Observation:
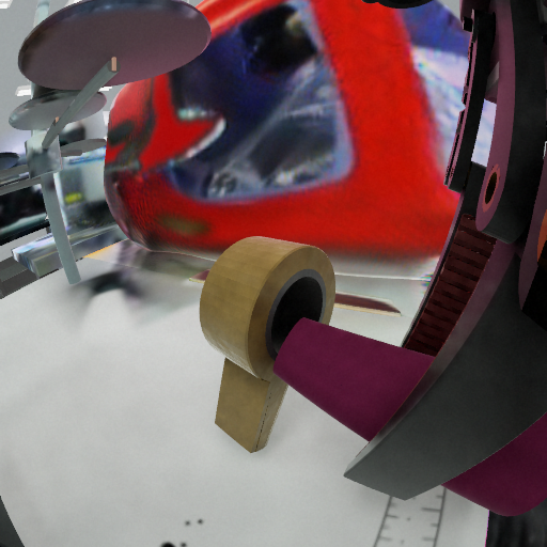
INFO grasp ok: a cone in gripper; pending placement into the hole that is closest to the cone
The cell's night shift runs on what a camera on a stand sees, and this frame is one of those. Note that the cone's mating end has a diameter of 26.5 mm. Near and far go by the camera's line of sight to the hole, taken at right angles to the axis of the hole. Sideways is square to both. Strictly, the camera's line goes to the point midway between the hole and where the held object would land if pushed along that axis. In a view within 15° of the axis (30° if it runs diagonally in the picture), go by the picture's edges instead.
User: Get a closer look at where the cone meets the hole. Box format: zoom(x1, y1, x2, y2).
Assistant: zoom(180, 210, 440, 470)
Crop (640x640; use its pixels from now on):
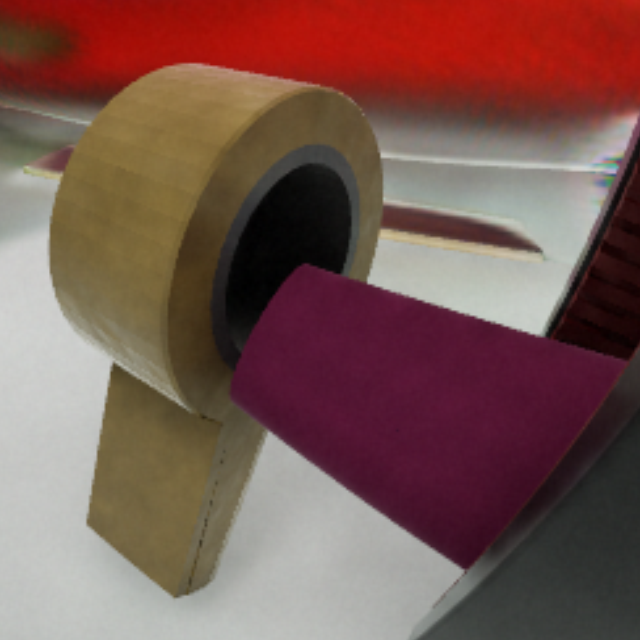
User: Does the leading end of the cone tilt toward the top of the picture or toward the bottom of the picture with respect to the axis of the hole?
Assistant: up
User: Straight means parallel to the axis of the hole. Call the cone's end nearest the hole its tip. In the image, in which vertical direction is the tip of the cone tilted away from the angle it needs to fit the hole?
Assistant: Up
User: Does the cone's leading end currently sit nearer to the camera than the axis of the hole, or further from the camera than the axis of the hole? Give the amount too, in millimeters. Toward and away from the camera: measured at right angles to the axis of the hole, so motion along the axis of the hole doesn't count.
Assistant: 5 mm nearer
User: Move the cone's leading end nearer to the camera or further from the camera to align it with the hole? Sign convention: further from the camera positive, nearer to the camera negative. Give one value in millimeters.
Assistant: 5
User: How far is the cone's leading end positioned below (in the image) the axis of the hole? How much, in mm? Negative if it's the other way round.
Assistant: 10
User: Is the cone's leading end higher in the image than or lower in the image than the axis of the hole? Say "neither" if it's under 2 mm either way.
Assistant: lower
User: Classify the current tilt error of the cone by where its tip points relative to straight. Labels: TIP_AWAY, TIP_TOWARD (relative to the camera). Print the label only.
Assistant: TIP_TOWARD
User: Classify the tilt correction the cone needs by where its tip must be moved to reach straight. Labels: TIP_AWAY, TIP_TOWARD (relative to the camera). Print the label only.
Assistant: TIP_AWAY
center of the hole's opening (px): [295, 264]
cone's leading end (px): [271, 334]
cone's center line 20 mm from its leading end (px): [402, 401]
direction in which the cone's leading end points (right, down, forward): [-0.84, -0.38, 0.37]
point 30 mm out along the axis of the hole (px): [482, 334]
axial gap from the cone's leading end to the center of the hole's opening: 4 mm
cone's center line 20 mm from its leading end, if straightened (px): [398, 391]
